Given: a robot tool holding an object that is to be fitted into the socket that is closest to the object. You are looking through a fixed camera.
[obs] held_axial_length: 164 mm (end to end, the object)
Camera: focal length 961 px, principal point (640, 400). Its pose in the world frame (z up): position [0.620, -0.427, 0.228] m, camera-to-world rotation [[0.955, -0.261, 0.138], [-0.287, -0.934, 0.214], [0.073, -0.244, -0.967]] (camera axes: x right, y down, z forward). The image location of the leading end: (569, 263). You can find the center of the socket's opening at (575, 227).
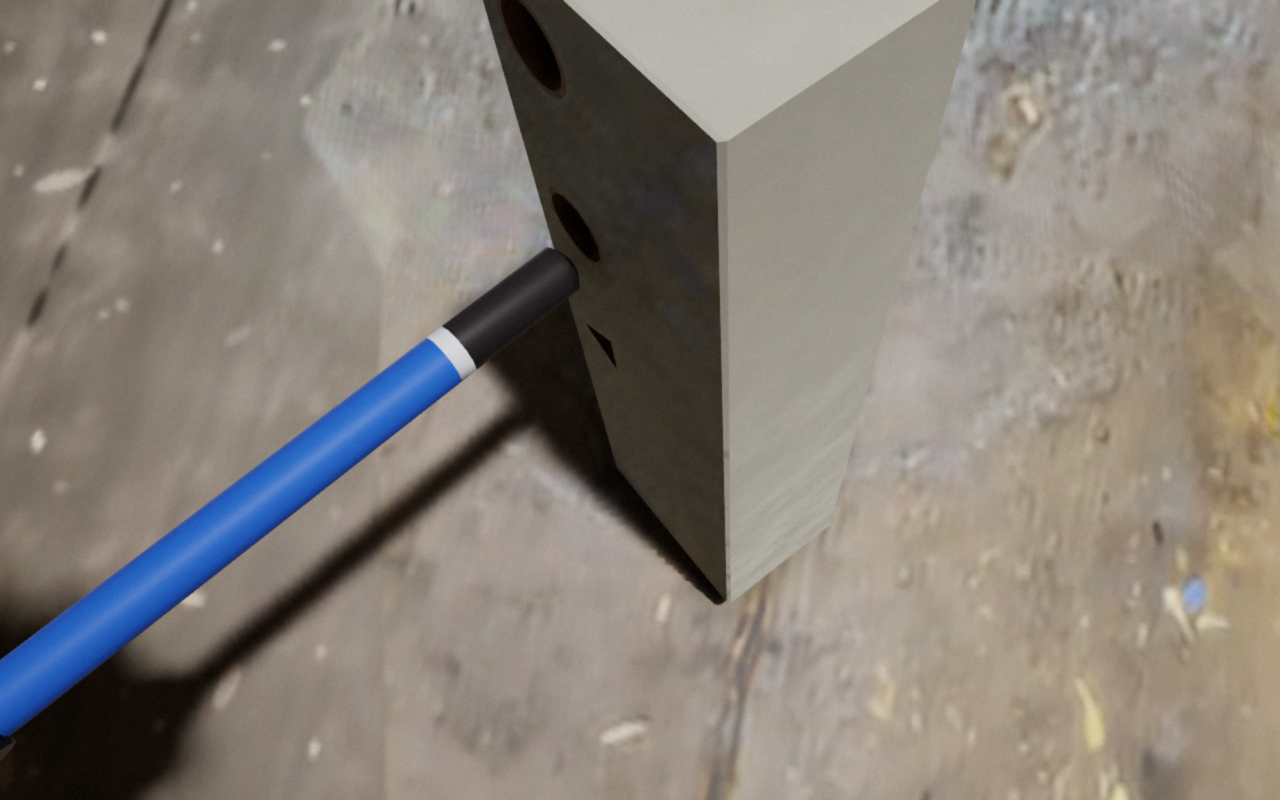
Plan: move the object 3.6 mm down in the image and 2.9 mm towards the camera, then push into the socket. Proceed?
Not yet. That move goes the wrong way. Tilt the object's rear end 4 degrees up in the image and 7 degrees away from the camera, pivoting on its leading end. Shift the object 3.6 mm up in the image and 2.9 mm towards the camera. Then slide it straight in.
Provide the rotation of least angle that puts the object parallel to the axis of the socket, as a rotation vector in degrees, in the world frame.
[2, -5, -6]
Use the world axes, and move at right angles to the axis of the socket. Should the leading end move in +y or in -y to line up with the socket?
+y
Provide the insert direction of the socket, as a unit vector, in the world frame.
[0.94, 0.35, 0.00]
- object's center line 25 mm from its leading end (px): (428, 372)
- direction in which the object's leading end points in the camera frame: [0.72, -0.62, 0.31]
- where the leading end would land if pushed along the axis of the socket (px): (585, 252)
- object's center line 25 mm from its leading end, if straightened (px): (419, 363)
